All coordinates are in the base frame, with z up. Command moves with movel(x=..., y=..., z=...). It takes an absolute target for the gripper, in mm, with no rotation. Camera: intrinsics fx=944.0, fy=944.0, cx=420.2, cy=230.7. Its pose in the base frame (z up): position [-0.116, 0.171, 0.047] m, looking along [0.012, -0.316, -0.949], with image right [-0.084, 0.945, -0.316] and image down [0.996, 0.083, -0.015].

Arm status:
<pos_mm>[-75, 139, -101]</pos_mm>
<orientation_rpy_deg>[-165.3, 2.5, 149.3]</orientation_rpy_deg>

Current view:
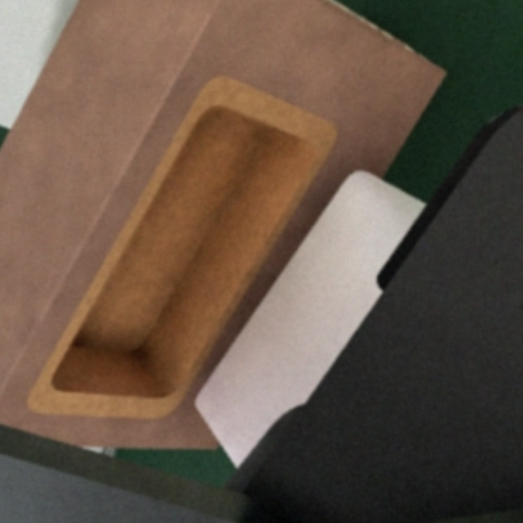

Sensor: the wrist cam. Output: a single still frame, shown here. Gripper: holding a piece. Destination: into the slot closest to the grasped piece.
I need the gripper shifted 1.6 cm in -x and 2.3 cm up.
movel(x=-91, y=139, z=-78)
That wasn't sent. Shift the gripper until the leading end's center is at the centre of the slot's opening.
movel(x=-82, y=126, z=-76)
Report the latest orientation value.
[-165.3, 2.5, 149.3]
